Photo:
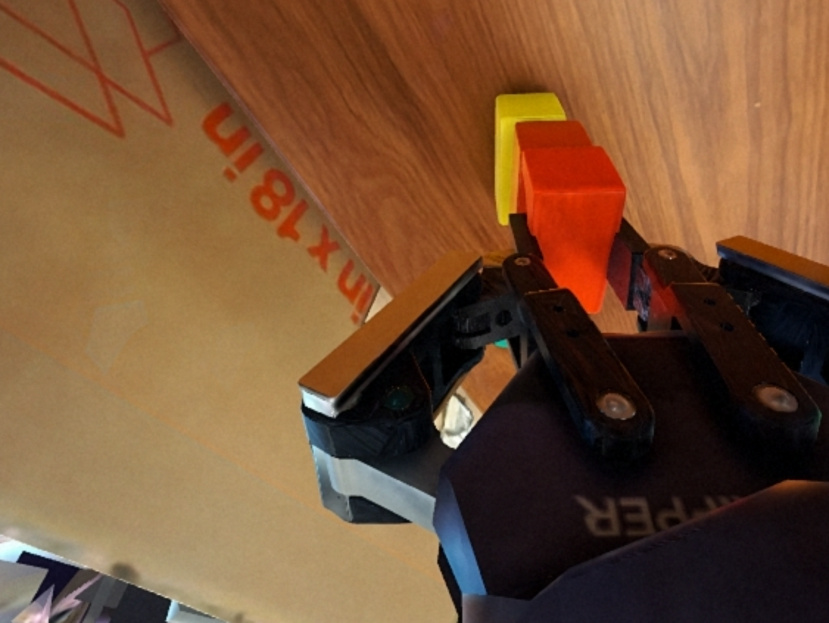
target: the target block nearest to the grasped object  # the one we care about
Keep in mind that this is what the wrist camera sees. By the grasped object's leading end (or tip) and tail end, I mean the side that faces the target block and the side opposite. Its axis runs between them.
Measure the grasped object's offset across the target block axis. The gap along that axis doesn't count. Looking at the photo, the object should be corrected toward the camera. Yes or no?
No

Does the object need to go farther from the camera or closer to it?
Farther from the camera, by 3.4 mm.

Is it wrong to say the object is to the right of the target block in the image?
No

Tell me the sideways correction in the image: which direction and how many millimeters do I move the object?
Left, 2.3 mm

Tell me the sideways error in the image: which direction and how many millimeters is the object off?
Right, 2.3 mm
